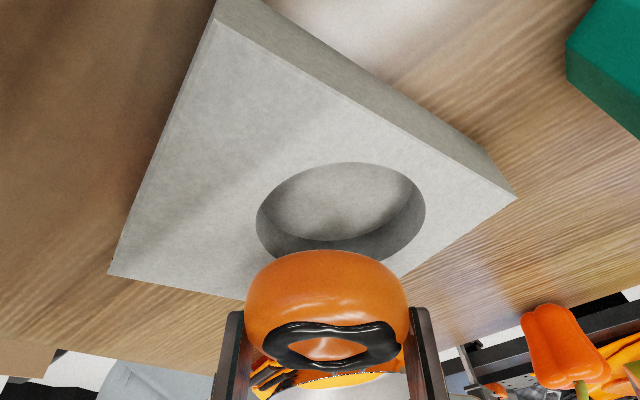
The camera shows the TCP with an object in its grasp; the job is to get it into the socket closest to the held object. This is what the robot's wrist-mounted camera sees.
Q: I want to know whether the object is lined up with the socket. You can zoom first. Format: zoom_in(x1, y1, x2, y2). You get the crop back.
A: zoom_in(150, 60, 470, 380)
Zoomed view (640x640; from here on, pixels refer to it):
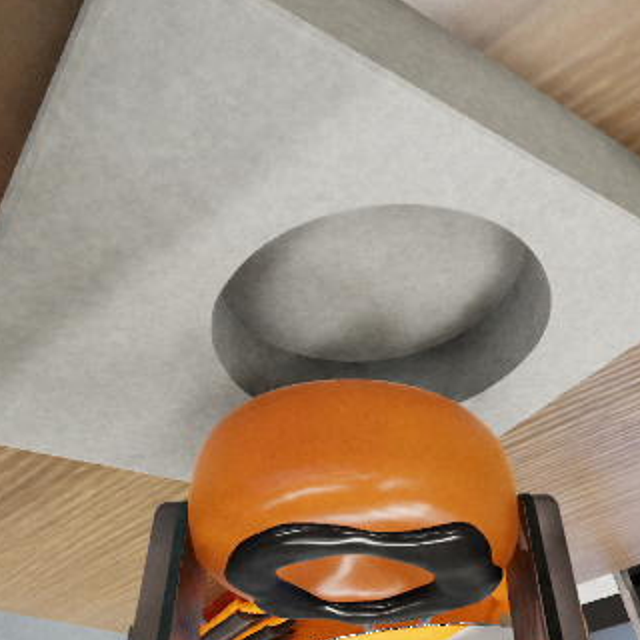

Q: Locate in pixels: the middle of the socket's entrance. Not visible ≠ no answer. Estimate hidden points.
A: (384, 333)

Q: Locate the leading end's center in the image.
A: (352, 448)

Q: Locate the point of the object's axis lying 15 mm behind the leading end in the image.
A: (353, 523)

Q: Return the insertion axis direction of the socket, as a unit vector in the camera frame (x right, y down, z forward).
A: [-0.10, -0.73, 0.67]

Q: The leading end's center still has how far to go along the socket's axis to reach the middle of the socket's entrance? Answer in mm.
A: 9.4 mm

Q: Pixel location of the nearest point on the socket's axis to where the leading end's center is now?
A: (392, 375)

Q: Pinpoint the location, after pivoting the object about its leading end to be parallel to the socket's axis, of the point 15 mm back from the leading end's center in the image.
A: (361, 522)

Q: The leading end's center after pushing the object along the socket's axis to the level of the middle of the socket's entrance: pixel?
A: (347, 408)

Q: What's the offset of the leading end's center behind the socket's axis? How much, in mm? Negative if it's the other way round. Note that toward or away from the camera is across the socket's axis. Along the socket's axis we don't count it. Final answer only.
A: 23.6

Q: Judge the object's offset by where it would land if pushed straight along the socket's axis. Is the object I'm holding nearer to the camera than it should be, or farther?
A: It's farther than it should be.

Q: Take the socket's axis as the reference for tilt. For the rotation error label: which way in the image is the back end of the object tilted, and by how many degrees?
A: Left, 6°

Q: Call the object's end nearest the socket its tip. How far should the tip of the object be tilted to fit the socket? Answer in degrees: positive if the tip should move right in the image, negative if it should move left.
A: -6°

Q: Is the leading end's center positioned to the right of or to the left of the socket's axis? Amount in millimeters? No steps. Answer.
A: Left, 9.3 mm

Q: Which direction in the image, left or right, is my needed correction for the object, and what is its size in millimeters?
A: Right, 9.3 mm

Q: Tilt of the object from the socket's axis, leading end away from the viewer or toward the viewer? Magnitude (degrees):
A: Toward, 1 deg

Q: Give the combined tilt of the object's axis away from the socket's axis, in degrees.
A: 6 deg
